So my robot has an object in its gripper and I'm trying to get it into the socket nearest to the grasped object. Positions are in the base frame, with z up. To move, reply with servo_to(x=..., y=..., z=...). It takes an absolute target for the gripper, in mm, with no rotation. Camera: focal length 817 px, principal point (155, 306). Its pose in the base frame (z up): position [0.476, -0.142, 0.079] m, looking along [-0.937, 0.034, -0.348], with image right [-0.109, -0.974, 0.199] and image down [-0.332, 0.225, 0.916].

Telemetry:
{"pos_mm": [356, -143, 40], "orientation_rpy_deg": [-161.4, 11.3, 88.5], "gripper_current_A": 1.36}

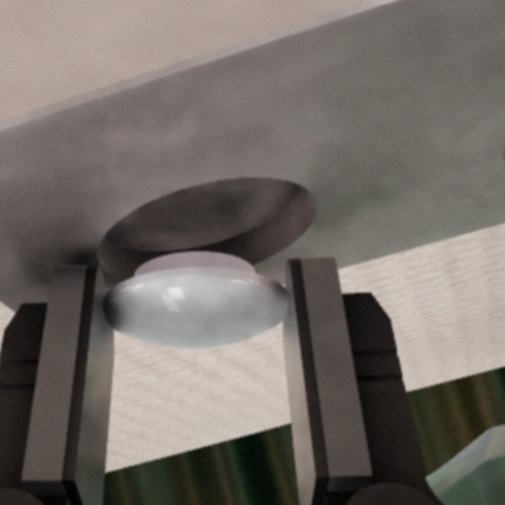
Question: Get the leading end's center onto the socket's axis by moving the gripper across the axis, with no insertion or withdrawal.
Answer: servo_to(x=359, y=-146, z=40)
